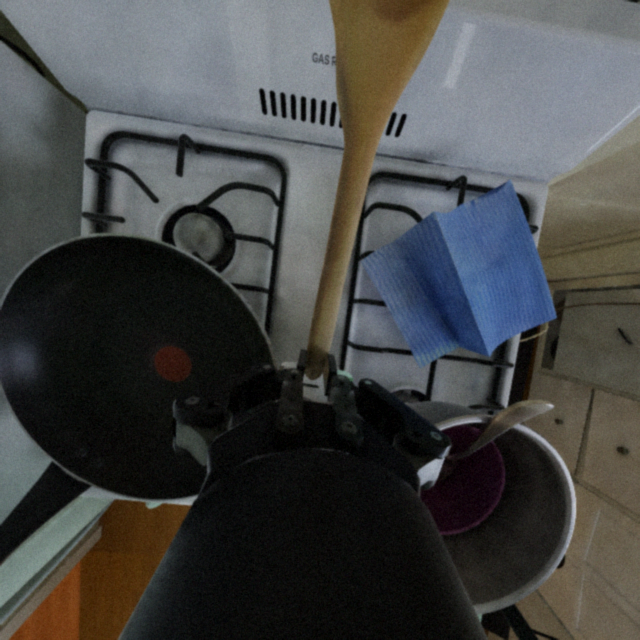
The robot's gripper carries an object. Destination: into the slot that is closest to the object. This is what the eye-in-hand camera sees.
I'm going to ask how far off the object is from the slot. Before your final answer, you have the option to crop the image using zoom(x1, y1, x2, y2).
zoom(250, 320, 360, 430)
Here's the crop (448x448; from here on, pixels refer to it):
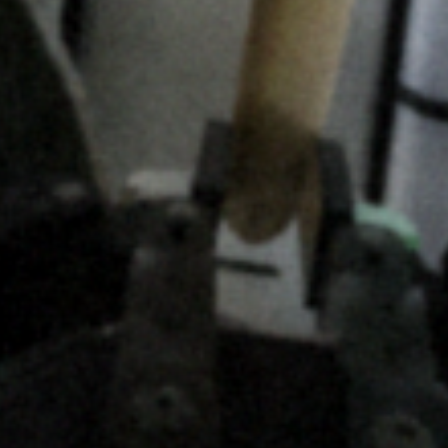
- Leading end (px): (252, 236)
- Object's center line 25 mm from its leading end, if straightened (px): (271, 135)
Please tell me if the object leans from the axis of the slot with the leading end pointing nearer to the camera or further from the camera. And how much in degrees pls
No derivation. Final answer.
21 deg further
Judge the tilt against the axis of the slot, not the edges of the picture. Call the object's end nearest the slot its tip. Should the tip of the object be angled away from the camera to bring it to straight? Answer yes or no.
no
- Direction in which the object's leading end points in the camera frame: [-0.17, 0.90, 0.41]
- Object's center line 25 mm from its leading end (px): (269, 151)
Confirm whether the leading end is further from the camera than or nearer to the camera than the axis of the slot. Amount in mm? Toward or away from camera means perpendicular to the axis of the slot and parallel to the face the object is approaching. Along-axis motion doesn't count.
Unclear from this view: somewhere between 6.0 mm nearer and 5.0 mm further. A closer look or another angle would help.
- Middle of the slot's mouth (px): (236, 265)
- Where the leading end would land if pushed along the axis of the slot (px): (247, 264)
